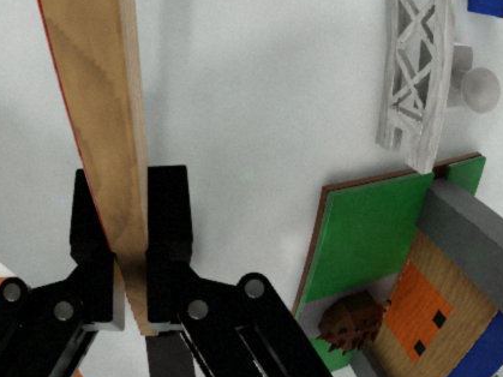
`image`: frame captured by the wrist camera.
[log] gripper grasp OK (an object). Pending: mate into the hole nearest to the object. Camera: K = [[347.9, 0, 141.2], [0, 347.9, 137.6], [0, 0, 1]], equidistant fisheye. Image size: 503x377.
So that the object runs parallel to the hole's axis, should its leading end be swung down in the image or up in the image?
Up

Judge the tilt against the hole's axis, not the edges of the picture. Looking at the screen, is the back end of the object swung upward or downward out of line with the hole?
upward

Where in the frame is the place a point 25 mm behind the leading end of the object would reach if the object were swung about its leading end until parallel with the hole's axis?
[147, 293]

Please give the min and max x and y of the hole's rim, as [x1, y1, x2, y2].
[147, 275, 177, 337]

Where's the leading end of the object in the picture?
[149, 307]

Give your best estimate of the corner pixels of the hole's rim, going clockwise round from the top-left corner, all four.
[147, 278], [168, 275], [177, 334], [154, 337]

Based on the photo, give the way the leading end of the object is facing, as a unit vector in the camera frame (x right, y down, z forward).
[0.06, 0.68, 0.73]

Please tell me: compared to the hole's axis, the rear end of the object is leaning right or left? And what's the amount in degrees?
Left, 1 degree

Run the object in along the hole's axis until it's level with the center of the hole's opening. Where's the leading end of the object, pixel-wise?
[149, 309]

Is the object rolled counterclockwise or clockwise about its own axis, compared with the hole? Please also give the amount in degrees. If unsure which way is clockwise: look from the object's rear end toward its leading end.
Clockwise, 6 degrees

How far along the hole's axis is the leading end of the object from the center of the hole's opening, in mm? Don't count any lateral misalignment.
Can't tell exactly when looking along the axis: probably 0 to 15 mm. A side view would settle it.

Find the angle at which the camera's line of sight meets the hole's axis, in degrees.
12 degrees

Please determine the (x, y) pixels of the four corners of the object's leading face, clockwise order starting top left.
[141, 281], [157, 280], [158, 335], [140, 336]

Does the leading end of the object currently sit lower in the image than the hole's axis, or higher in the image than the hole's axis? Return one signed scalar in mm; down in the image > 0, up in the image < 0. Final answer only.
1.2

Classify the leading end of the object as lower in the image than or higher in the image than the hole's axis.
Lower

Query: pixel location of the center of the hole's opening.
[162, 305]
